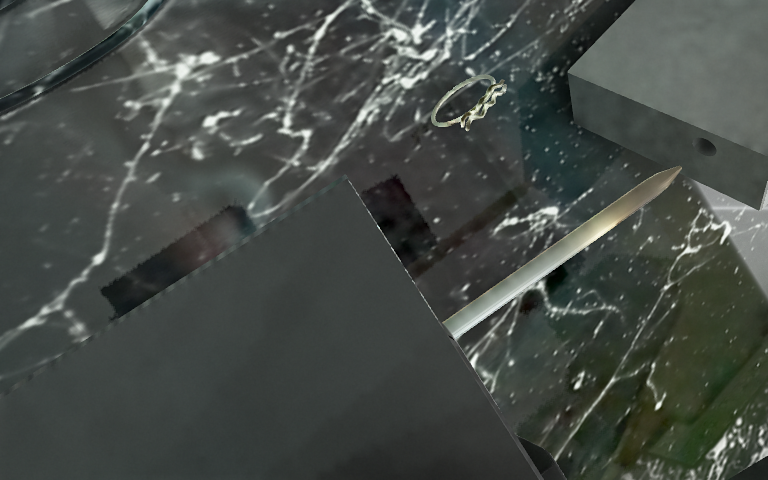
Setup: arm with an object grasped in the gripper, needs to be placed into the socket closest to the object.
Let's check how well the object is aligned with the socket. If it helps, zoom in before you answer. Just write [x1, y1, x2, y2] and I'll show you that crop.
[560, 110, 730, 280]
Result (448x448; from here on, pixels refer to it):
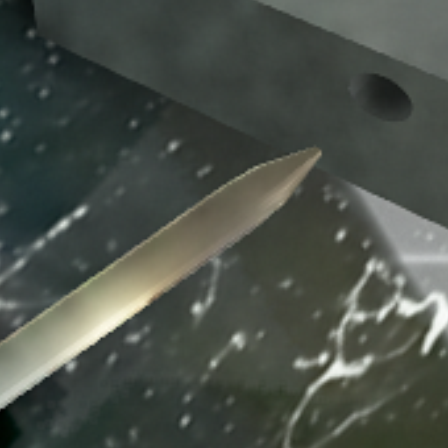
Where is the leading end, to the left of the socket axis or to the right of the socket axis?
Left
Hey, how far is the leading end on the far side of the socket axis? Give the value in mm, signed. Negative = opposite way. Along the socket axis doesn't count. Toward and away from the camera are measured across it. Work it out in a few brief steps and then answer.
Leading end at [317, 151], socket at [380, 97]
Gap along the axis ≈ 5.3 mm
Pushed straight in, it lands at [351, 113]
Its miss has a component of 30.0 px further from the camera
Scale that way ≈ 6.12 px/mm
Offset = 30.0 / 6.12 = 4.9 mm
=> +4.9
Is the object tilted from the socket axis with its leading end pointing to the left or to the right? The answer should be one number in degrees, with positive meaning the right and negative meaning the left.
+12
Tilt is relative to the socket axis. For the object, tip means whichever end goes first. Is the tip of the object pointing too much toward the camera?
No
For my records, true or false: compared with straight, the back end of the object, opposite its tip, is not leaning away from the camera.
True
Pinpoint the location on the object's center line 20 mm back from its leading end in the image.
[157, 264]
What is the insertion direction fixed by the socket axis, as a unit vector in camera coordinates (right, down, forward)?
[0.69, -0.71, 0.16]
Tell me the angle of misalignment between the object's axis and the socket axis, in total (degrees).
12
